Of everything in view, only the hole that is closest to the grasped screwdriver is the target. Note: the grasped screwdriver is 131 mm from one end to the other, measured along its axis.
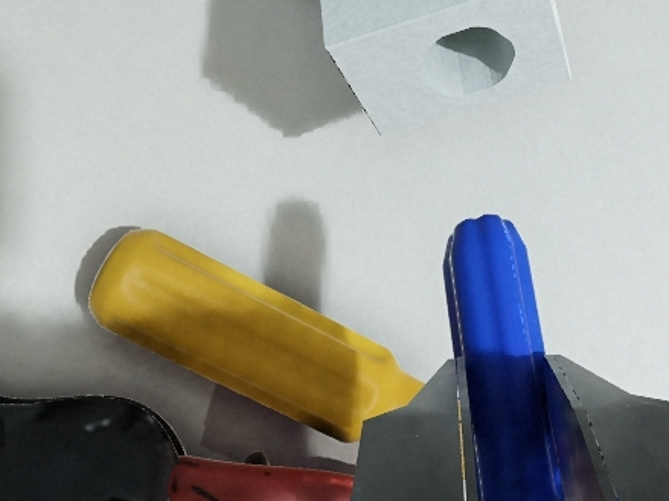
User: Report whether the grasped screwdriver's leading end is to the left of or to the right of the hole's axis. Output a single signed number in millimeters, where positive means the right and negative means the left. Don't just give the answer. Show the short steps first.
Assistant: Leading end at (480, 227), hole at (467, 63)
Gap along the axis ≈ 32.5 mm
Pushed straight in, it lands at (455, 73)
Its miss has a component of 13.2 px to the left
Scale that way ≈ 5.57 px/mm
Offset = 13.2 / 5.57 = 2.4 mm
So: -2.4
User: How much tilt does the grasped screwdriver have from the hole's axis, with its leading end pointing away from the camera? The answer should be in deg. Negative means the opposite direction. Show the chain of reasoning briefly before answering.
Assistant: Leading end at (480, 227)
30 mm back along its center line: (506, 395)
If it were straight, that would be at (506, 394)
The difference has a component of 0.7 px further from the camera
At about 2.16 px/mm, that's 0.7 / 2.16 = 0.3 mm
Its rear end leans asin(0.3 / 30) = 1° that way, so its leading end points nearer to the camera
So: -1
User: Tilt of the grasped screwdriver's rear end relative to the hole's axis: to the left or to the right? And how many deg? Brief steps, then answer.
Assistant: Leading end at (480, 227)
30 mm back along its center line: (506, 395)
If it were straight, that would be at (506, 394)
The difference has a component of 0.8 px to the left
At about 6.52 px/mm, that's 0.8 / 6.52 = 0.1 mm
Its rear end leans asin(0.1 / 30) = 0° that way
So: 0°
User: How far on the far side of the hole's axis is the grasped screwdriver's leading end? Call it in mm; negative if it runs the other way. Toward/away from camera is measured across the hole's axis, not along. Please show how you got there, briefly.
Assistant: Leading end at (480, 227), hole at (467, 63)
Gap along the axis ≈ 32.5 mm
Pushed straight in, it lands at (455, 73)
Its miss has a component of 7.7 px further from the camera
Scale that way ≈ 3.7 px/mm
Offset = 7.7 / 3.7 = 2.1 mm
So: 2.1
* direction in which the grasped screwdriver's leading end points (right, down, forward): [-0.11, -0.91, 0.39]
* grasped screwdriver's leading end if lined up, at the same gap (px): (493, 218)
